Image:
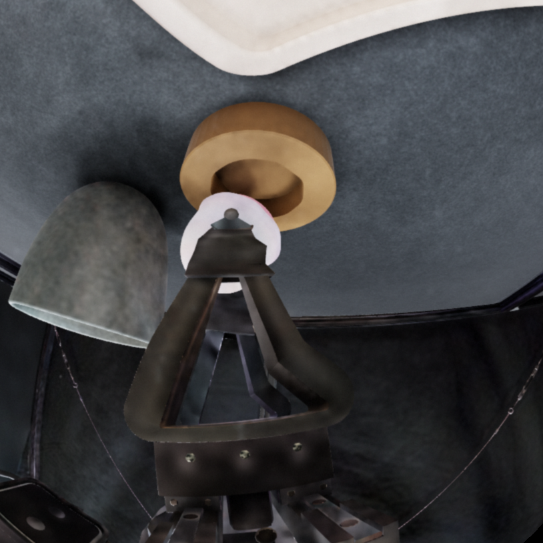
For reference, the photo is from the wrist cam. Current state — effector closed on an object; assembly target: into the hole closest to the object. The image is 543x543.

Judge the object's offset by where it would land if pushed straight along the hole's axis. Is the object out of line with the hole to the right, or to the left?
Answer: left

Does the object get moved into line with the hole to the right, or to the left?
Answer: right

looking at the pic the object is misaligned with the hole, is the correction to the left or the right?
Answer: to the right

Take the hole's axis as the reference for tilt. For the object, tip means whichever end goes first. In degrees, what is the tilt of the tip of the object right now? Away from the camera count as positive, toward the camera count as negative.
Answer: +8°

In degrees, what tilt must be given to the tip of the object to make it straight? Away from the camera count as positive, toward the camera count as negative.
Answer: -8°

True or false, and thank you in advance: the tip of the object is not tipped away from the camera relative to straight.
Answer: False

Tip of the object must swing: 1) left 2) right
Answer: 1

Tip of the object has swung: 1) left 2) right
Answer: 2

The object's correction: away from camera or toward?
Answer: Toward the camera.

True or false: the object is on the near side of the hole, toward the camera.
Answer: False
